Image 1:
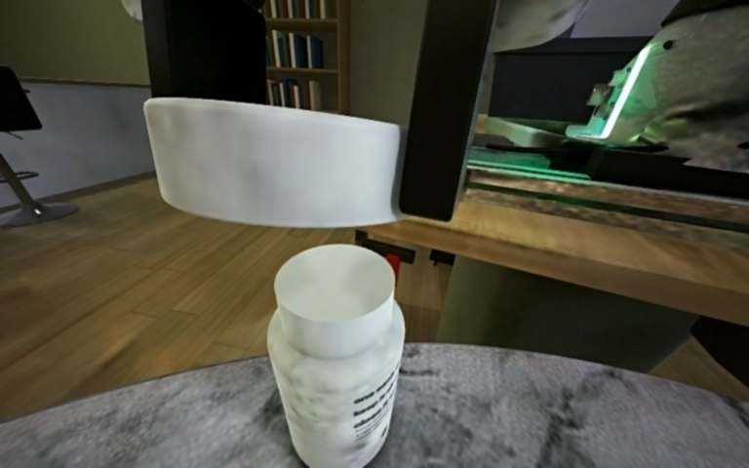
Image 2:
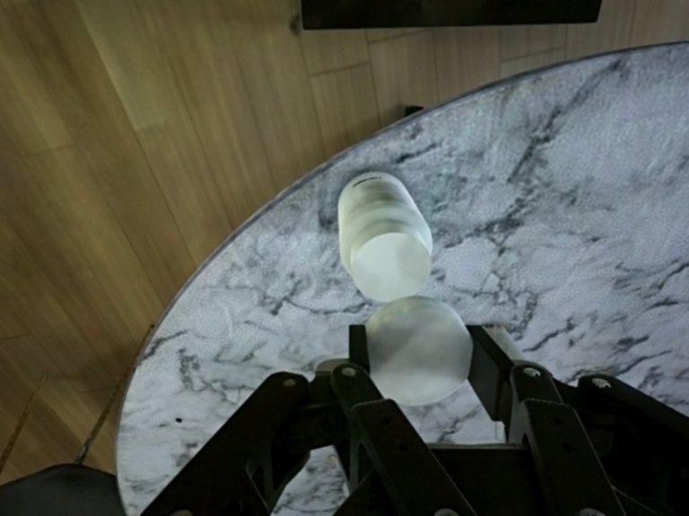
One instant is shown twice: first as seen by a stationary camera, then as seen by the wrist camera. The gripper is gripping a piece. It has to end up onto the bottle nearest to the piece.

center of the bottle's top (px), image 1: (336, 274)
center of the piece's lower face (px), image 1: (311, 191)
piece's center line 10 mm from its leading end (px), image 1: (311, 139)
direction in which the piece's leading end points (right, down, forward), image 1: [-0.10, 0.93, 0.35]
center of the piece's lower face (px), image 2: (412, 343)
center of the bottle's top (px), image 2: (391, 269)
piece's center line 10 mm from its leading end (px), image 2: (417, 356)
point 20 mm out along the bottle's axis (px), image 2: (397, 290)
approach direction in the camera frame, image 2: [-0.03, -0.47, 0.88]
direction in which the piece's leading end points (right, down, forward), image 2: [-0.02, -0.32, 0.95]
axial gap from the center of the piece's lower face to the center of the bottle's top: 3.63 cm
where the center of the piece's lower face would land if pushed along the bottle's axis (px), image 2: (399, 297)
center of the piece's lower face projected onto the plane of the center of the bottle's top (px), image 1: (321, 314)
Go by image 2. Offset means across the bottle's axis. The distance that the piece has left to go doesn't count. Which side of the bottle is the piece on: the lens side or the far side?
the far side
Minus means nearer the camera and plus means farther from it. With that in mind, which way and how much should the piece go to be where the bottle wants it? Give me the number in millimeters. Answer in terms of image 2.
-18.1 mm
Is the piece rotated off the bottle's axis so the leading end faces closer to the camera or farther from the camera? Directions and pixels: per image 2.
farther
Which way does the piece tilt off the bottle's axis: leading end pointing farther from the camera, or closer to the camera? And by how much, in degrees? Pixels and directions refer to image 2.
farther, 9 degrees
